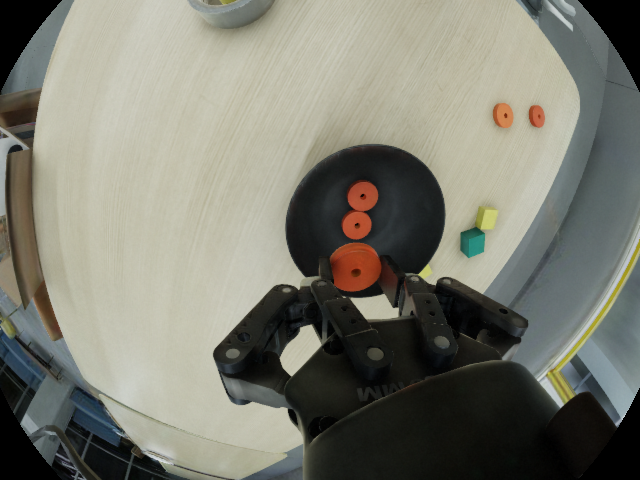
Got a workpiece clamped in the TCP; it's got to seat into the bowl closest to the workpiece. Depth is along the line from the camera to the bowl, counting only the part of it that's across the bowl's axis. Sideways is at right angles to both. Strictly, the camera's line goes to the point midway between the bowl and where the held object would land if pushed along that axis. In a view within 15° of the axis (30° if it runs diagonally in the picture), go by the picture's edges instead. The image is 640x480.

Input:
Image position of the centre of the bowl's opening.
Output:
(371, 231)
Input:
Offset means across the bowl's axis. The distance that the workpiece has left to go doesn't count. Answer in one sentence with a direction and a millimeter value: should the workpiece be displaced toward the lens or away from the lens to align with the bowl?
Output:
It should be displaced 19.7 mm away from the lens.
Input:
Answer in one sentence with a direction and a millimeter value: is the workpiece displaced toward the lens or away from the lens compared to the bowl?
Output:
It is displaced 19.7 mm toward the lens.
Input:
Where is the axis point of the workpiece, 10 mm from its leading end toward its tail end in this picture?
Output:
(355, 272)
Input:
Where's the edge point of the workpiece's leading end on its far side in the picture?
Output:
(362, 280)
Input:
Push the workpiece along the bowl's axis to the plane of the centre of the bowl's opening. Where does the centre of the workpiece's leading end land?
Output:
(340, 226)
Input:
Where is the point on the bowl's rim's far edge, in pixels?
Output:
(396, 288)
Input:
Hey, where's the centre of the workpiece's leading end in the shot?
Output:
(353, 263)
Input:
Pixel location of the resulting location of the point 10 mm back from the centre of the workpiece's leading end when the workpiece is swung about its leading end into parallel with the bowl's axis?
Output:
(356, 271)
